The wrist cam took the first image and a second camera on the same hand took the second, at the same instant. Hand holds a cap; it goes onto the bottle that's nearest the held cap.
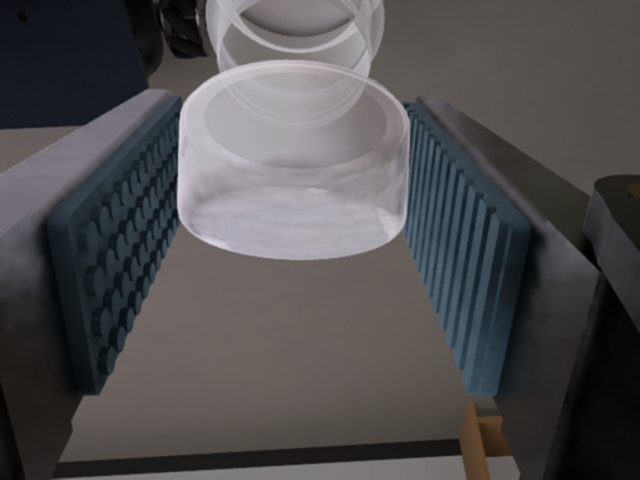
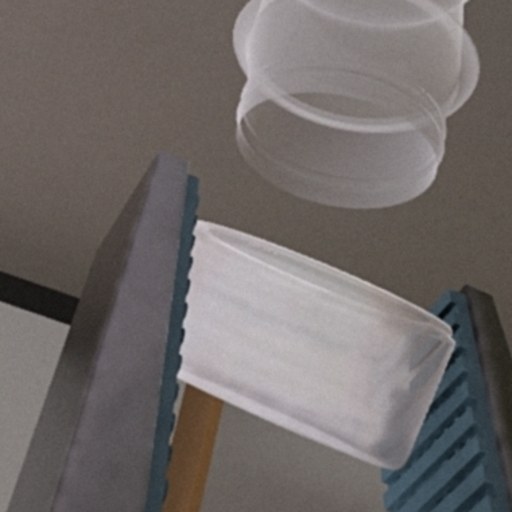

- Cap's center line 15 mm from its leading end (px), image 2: [278, 376]
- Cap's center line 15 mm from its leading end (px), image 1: [293, 201]
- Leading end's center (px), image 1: [295, 127]
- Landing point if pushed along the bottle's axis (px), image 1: [296, 61]
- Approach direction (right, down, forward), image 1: [-0.02, -0.73, 0.68]
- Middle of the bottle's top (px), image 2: [337, 138]
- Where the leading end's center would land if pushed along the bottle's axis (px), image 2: [340, 139]
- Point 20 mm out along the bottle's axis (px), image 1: [293, 115]
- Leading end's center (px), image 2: [316, 275]
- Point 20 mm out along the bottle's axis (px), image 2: [317, 249]
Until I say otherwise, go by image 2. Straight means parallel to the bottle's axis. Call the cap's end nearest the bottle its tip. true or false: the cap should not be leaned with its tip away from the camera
false
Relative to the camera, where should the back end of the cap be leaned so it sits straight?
Toward the camera
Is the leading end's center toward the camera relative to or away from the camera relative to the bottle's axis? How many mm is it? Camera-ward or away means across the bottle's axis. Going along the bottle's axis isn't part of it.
Away, 0.1 mm
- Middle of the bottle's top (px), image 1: [294, 61]
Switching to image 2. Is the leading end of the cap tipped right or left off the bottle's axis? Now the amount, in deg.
Right, 10°
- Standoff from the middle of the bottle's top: 24.2 mm
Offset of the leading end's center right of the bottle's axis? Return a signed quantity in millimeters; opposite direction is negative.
0.5
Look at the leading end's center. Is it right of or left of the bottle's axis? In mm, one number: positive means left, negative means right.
-0.5
